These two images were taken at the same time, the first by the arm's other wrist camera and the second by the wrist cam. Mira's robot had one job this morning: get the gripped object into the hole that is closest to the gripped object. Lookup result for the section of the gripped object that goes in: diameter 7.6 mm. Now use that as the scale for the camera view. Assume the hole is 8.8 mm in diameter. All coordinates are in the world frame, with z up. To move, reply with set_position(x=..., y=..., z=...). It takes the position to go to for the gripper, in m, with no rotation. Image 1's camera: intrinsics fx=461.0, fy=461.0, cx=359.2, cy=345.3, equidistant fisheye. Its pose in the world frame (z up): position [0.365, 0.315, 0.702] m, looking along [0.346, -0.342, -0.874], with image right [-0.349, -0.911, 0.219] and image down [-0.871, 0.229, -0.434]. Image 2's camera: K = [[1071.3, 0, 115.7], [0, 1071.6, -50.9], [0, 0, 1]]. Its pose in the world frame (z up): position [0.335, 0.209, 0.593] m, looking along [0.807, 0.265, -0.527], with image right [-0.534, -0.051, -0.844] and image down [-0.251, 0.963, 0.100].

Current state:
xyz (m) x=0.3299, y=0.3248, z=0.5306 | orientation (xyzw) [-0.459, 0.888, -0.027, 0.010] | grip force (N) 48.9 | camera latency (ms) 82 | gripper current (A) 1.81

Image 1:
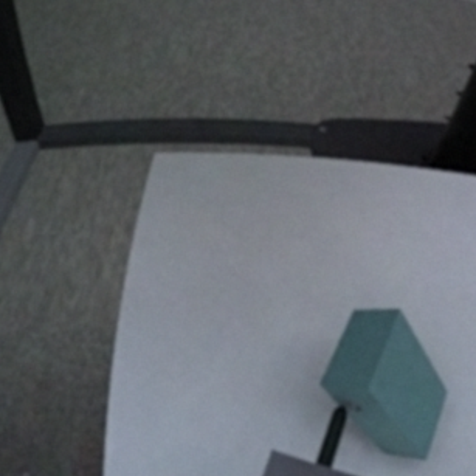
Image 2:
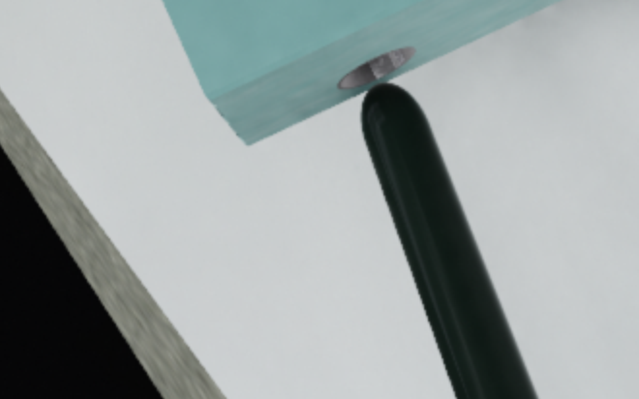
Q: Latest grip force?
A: 48.9 N
